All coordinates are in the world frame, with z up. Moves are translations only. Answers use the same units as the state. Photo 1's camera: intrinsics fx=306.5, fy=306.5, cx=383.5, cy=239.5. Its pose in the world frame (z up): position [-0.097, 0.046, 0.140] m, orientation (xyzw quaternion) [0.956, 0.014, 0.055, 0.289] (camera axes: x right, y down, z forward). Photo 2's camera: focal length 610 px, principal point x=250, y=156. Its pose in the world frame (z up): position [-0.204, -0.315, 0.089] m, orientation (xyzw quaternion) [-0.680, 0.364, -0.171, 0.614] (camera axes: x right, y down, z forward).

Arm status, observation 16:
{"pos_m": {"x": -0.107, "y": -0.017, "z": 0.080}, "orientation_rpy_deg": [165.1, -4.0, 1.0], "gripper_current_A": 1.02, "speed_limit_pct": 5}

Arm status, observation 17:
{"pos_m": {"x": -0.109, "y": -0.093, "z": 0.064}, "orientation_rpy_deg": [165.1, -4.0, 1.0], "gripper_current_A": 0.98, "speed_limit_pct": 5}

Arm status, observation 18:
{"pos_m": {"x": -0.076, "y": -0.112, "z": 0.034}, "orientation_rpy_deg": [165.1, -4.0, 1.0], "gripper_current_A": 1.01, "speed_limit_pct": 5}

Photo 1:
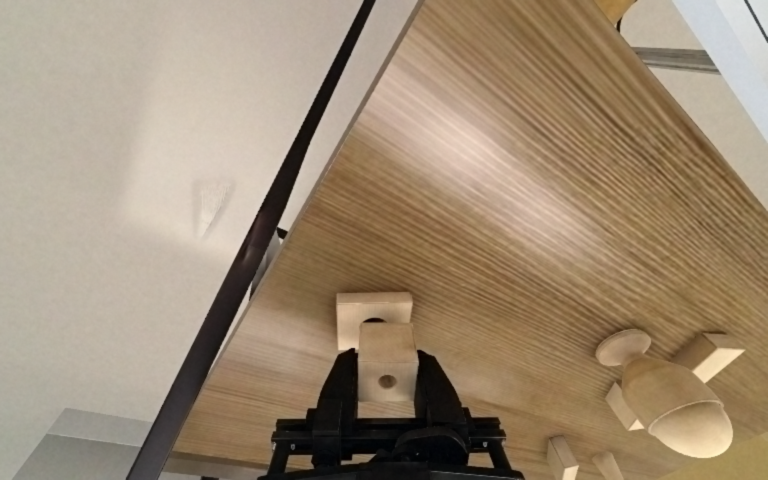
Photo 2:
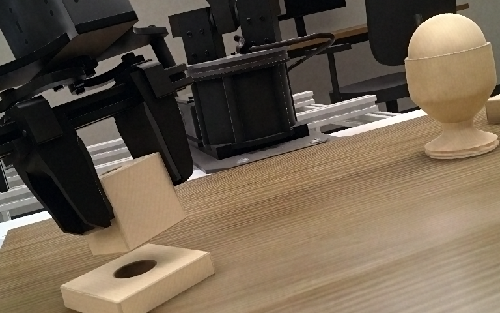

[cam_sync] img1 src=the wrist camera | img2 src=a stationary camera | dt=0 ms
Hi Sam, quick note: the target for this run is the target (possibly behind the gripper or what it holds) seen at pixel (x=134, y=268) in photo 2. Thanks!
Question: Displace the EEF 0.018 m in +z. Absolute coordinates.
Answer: {"x": -0.076, "y": -0.112, "z": 0.052}
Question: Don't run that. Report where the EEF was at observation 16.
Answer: {"x": -0.107, "y": -0.017, "z": 0.080}
